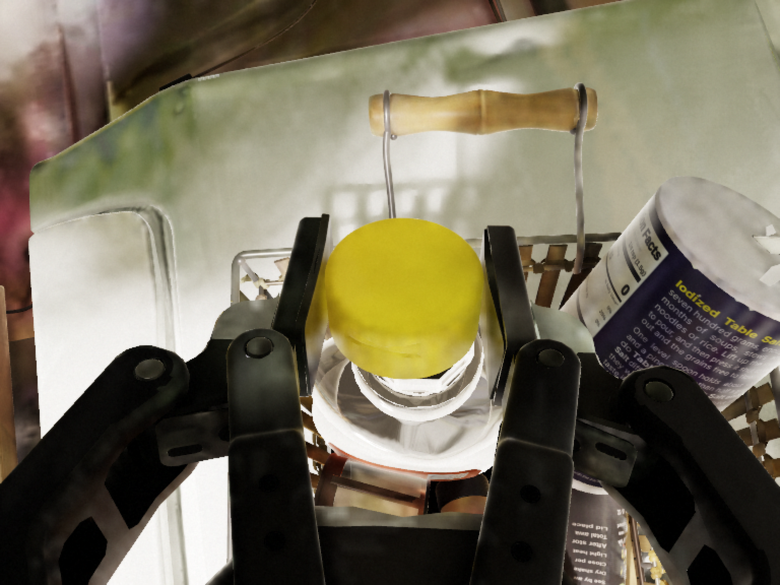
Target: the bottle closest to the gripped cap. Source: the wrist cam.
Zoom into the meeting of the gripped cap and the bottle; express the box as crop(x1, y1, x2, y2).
crop(280, 180, 540, 440)
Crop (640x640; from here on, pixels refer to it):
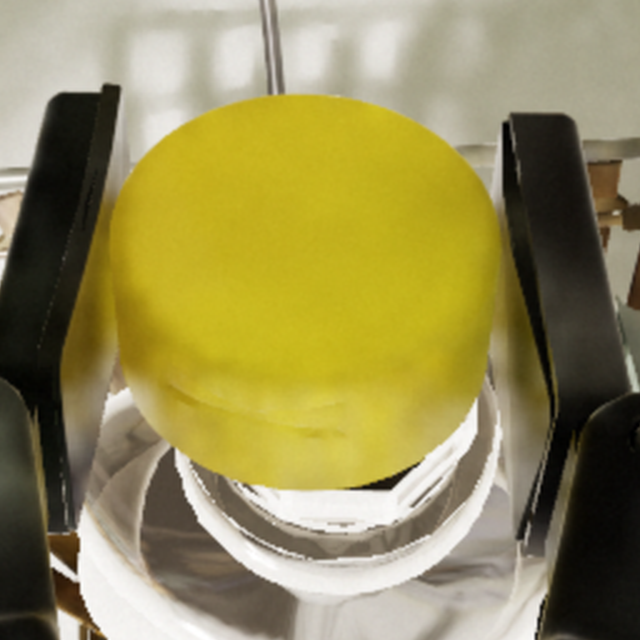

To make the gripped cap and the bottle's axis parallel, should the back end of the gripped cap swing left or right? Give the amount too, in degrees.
0°

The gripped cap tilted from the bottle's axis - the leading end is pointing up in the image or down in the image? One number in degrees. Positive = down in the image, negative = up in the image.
25

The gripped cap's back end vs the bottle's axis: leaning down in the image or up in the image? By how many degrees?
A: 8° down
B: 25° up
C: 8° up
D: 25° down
B

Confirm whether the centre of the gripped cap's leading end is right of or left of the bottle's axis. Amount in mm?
4.0 mm left

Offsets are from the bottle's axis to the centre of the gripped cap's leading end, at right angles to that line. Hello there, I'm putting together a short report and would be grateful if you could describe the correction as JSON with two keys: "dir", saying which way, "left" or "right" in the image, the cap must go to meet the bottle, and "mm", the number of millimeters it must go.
{"dir": "right", "mm": 4.0}

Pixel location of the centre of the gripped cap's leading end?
(303, 339)

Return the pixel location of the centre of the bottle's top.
(341, 369)

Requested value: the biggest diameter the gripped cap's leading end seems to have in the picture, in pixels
368

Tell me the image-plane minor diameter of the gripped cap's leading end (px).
286

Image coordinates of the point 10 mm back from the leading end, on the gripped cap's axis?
(304, 269)

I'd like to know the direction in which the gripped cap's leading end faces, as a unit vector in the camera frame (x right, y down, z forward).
[0.00, 0.66, 0.76]

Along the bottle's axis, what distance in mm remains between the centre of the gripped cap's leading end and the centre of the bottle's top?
Can't tell exactly when looking along the axis: probably 0 to 19 mm. A look from the side would settle it.

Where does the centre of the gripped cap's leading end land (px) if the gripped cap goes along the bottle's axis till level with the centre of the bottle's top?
(302, 367)

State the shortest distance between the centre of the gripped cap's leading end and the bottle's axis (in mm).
4.0
